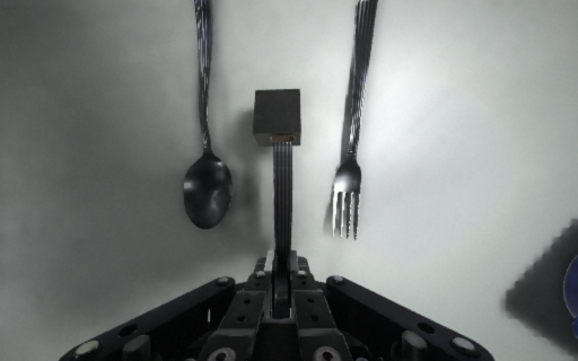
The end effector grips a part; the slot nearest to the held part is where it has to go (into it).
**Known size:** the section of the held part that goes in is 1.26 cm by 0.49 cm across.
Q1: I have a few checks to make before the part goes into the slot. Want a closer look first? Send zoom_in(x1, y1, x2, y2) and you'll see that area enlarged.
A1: zoom_in(230, 120, 350, 240)
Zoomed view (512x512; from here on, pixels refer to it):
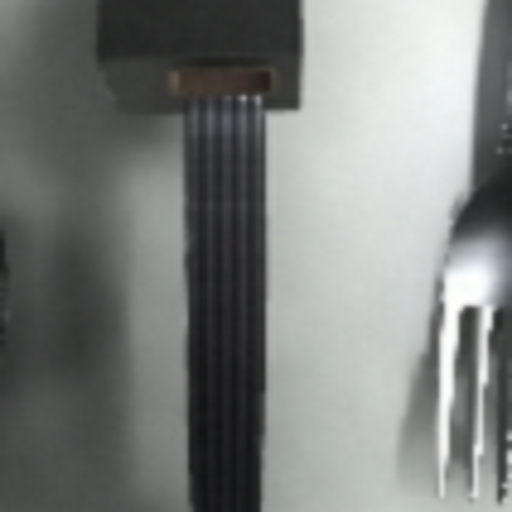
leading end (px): (224, 93)
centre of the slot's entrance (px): (223, 82)
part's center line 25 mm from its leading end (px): (224, 254)
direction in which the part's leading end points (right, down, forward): [0.01, -0.96, -0.27]
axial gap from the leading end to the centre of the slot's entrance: 2.0 mm
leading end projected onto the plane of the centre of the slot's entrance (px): (224, 82)
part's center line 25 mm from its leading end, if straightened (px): (223, 251)

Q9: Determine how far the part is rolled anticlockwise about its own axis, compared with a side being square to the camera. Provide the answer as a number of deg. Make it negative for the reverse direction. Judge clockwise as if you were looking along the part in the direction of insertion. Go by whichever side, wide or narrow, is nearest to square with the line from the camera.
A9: -3.8

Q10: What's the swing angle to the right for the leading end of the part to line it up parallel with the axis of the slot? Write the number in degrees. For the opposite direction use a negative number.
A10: 0.6

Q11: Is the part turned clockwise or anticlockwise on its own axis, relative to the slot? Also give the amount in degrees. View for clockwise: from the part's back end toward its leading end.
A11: 8.0° clockwise

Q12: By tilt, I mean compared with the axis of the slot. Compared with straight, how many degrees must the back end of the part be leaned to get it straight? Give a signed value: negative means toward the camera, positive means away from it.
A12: -34.5°

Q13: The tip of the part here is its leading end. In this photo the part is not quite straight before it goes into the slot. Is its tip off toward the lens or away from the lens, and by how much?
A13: Toward the lens, 34.5°
